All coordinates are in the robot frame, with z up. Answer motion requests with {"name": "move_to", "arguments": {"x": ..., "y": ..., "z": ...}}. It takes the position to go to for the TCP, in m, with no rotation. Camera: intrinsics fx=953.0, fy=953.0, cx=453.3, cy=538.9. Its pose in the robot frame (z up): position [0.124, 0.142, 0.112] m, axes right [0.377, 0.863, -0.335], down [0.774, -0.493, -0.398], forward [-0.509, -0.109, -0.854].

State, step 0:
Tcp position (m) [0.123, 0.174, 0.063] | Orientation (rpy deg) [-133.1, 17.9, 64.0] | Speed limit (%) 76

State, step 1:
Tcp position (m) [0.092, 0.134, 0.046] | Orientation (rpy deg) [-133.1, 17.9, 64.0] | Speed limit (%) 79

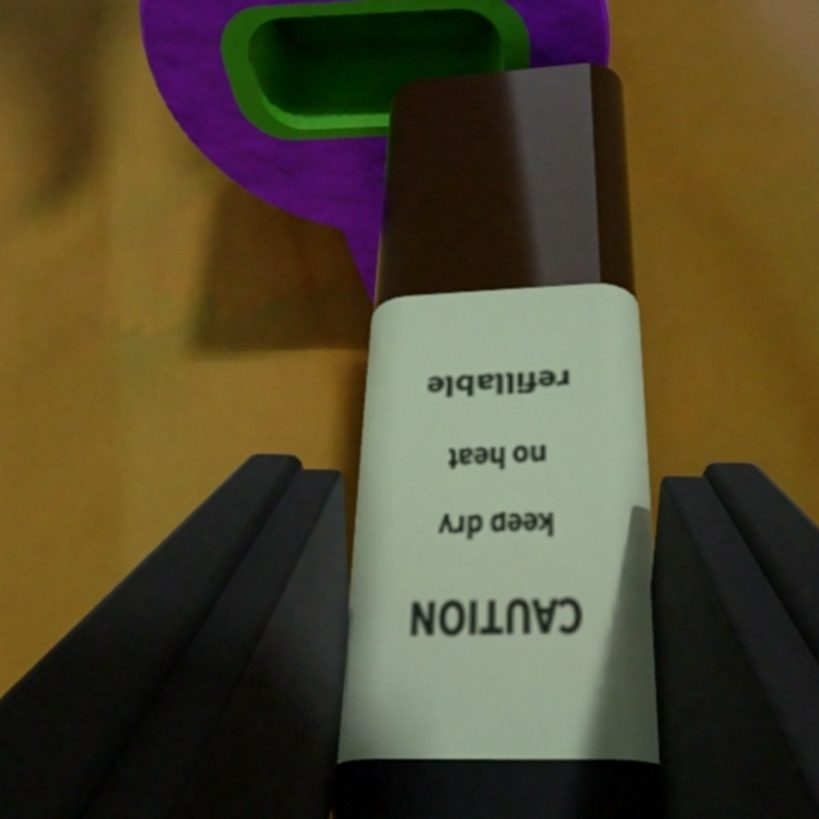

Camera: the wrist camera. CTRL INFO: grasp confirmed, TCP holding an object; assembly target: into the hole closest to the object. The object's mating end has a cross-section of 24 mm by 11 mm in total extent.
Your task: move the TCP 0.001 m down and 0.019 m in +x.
{"name": "move_to", "arguments": {"x": 0.111, "y": 0.134, "z": 0.045}}

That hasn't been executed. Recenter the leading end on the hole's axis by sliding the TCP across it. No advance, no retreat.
{"name": "move_to", "arguments": {"x": 0.087, "y": 0.122, "z": 0.050}}

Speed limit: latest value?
79%
